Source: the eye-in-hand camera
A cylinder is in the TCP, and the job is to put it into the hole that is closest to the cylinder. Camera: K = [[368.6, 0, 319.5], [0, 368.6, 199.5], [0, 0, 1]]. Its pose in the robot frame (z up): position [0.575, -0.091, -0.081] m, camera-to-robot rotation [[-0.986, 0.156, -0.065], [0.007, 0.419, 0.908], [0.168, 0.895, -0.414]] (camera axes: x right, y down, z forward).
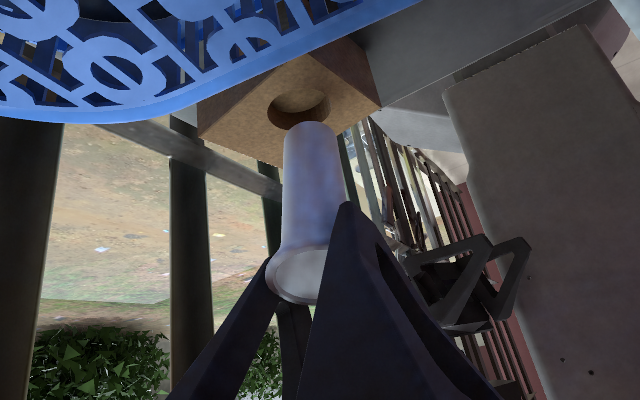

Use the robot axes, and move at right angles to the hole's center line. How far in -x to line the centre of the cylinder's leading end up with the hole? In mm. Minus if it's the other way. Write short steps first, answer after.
Move right ≈ -2.0 mm, along [-1.00, -0.07, 0.00]
Move away from the camera ≈ 0.1 mm, along [-0.07, 1.00, 0.00]
x: -2.0 × -1.0 + 0.1 × -0.07 = 2.0 mm
Final answer: -2.0

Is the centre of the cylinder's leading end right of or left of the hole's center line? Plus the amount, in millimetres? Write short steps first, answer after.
Leading end at (310, 143), hole at (299, 111)
Gap along the axis ≈ 17.2 mm
Pushed straight in, it lands at (304, 110)
Its miss has a component of 4.7 px right
Scale that way ≈ 2.31 px/mm
Offset = 4.7 / 2.31 = 2.0 mm
Final answer: Right, 2.0 mm

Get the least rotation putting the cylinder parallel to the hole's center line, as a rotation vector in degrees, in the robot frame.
[-21, -6, 0]

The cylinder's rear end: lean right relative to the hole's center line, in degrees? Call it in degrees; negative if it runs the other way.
-4

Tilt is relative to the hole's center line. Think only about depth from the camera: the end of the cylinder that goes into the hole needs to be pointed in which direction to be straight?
Toward the camera

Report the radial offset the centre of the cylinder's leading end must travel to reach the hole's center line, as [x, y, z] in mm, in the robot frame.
[2.0, 0.3, 0.0]

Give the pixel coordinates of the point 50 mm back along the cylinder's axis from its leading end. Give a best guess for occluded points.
(316, 235)

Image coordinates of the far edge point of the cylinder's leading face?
(313, 163)

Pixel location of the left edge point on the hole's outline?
(267, 117)

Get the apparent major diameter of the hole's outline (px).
65 px

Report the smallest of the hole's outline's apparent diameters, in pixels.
41 px

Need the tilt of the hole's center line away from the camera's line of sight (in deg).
52 degrees

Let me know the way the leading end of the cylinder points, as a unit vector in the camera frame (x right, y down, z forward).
[-0.06, -0.70, 0.71]

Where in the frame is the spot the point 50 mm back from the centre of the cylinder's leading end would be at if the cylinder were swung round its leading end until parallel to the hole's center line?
(332, 259)
